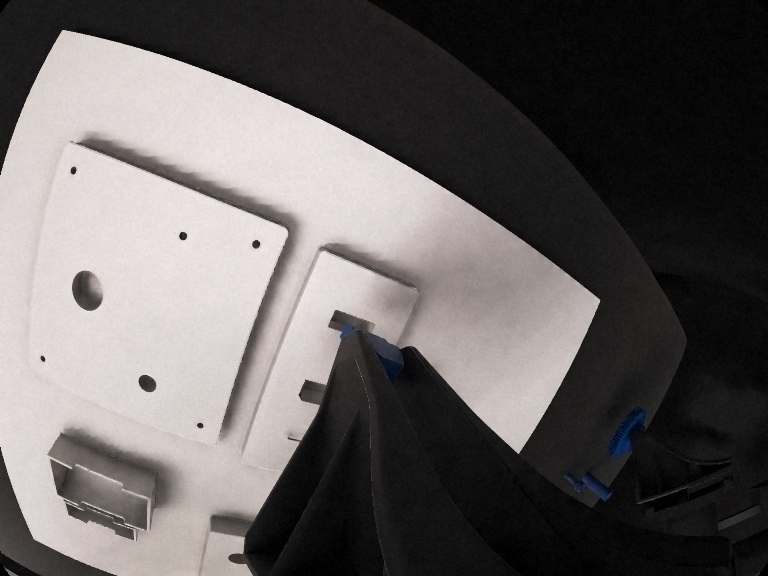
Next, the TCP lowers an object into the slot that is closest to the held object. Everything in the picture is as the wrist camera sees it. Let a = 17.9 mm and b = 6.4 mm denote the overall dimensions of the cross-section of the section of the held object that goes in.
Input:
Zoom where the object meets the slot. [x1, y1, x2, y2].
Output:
[290, 260, 390, 360]
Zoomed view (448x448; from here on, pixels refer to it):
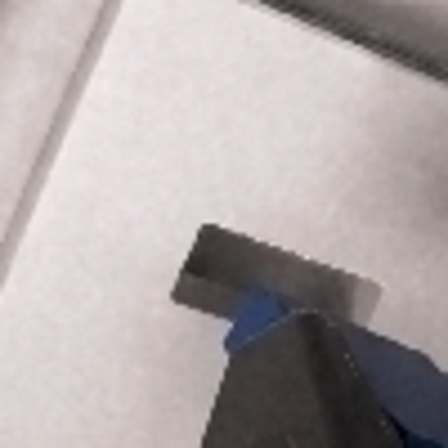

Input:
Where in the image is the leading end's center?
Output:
[326, 350]

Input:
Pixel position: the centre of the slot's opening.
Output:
[280, 293]

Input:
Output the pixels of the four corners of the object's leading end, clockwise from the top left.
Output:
[256, 281], [427, 354], [392, 413], [221, 344]

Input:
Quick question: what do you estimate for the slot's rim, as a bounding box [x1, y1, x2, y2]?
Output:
[169, 221, 387, 360]

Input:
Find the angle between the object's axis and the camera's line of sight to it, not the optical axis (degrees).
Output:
30.3

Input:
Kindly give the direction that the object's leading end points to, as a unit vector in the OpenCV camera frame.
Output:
[-0.34, -0.29, 0.90]

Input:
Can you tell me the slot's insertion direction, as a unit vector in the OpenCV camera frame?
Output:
[-0.34, -0.25, 0.91]

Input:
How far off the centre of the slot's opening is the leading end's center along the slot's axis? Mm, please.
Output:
18.1 mm

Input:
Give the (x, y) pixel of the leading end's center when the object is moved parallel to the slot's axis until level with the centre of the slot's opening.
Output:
[274, 278]

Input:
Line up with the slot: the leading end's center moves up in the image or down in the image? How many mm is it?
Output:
1.6 mm down

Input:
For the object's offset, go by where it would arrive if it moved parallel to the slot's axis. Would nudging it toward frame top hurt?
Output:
Yes

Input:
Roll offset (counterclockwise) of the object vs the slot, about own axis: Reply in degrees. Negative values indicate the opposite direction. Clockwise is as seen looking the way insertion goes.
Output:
-4.8

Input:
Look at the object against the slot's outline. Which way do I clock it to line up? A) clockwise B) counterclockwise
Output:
B

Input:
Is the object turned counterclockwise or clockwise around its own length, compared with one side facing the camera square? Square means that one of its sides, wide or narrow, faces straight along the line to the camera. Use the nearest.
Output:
counterclockwise

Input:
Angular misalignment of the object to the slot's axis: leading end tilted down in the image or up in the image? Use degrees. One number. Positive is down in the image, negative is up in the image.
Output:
-2.3

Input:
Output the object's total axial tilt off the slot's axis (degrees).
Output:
2.3

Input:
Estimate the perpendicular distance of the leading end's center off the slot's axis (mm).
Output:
1.7
